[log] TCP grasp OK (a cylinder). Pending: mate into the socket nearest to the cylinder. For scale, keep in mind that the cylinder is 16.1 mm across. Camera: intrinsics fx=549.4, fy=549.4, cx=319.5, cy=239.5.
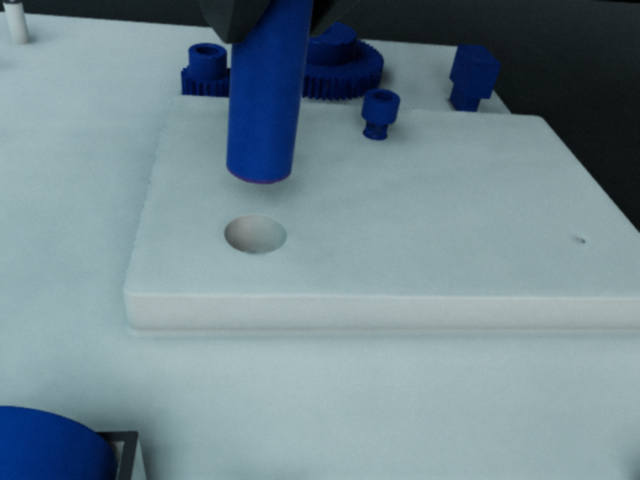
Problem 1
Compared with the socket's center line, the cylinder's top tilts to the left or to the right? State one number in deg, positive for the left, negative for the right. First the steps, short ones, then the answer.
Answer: Leading end at [259, 167]
30 mm back along its center line: [269, 46]
If it were straight, that would be at [264, 48]
The difference has a component of 5.2 px to the right
At about 4.71 px/mm, that's 5.2 / 4.71 = 1.1 mm
Its top leans asin(1.1 / 30) = 2° that way, so its leading end points to the left
=> -2
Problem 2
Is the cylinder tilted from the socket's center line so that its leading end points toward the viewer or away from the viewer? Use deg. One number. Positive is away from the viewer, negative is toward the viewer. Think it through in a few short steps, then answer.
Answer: If it were straight, the cylinder would be seen about 57° from end-on
It's seen about 60° from end-on
Its top leans 60 - 57 = 3° away from the viewer, so its leading end points toward the viewer
=> -3
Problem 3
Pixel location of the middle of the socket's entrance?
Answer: [255, 232]
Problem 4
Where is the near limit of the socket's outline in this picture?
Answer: [254, 253]
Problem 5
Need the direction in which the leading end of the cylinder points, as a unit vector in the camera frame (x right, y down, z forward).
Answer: [-0.14, 0.79, 0.60]
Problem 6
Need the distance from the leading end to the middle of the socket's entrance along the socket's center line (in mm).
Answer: 21.2 mm
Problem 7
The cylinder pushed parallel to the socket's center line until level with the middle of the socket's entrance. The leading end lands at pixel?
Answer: [256, 233]
